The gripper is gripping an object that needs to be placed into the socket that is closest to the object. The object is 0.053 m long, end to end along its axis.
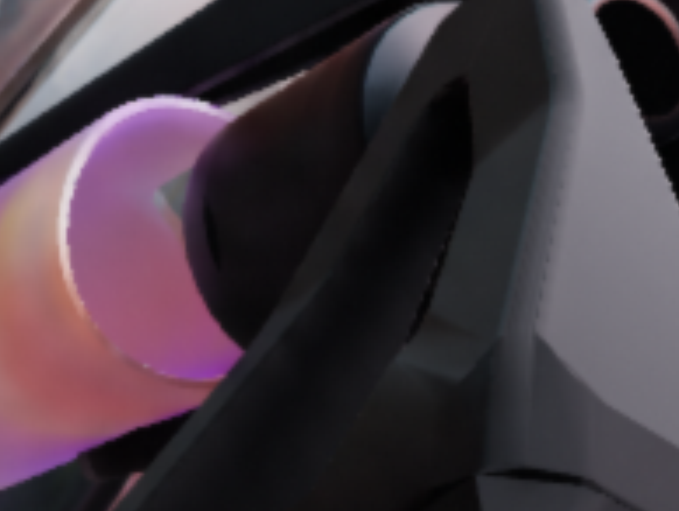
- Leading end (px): [297, 241]
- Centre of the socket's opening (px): [190, 239]
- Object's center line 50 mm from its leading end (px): [617, 68]
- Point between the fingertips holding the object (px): [571, 34]
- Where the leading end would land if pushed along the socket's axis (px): [236, 272]
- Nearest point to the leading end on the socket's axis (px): [249, 207]
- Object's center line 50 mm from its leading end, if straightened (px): [610, 84]
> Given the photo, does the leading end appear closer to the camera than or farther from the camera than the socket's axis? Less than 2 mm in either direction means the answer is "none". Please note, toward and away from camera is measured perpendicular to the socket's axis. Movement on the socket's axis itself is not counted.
Farther
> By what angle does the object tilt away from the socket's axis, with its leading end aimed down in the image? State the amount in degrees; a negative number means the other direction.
1
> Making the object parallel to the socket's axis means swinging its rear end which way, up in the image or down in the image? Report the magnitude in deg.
Down, 1°
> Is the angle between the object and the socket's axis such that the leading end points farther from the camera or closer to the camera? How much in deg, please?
Closer, 2°
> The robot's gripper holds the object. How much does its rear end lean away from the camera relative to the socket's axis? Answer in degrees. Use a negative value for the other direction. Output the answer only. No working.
2
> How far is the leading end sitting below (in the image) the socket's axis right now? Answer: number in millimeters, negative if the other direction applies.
5.2
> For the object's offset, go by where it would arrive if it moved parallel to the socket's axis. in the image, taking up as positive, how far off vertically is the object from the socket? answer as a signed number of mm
-5.2 mm
